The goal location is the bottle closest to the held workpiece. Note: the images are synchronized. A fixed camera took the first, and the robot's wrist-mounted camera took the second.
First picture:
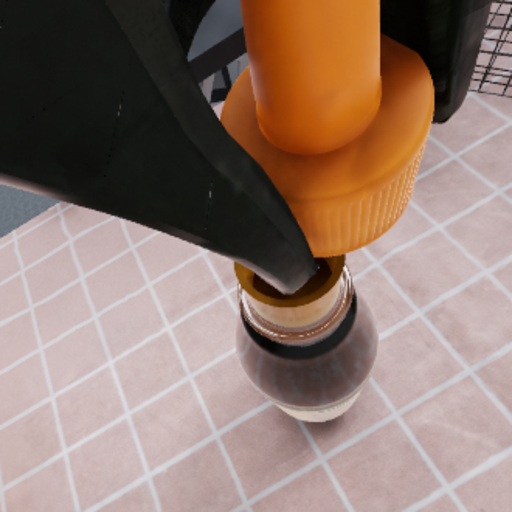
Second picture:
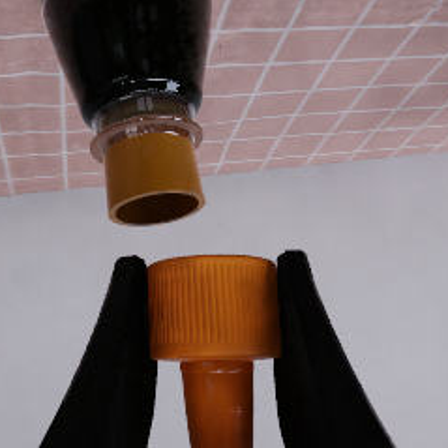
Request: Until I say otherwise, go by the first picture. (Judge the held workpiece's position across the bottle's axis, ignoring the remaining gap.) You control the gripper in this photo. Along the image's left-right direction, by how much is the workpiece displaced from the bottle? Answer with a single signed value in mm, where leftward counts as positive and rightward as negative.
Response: -8.8 mm

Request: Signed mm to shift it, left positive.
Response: 8.8 mm

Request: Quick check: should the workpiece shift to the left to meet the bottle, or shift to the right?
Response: It should shift to the left.

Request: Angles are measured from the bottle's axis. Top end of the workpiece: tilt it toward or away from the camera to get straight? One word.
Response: away

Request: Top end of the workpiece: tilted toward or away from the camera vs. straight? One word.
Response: toward

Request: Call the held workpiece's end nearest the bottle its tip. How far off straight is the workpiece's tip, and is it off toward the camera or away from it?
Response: 8°, away from the camera

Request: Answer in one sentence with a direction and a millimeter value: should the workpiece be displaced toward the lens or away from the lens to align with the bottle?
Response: It should be displaced 6.5 mm toward the lens.

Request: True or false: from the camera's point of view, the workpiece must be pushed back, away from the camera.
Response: False

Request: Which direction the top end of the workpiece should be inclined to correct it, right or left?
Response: It should be inclined to the right.
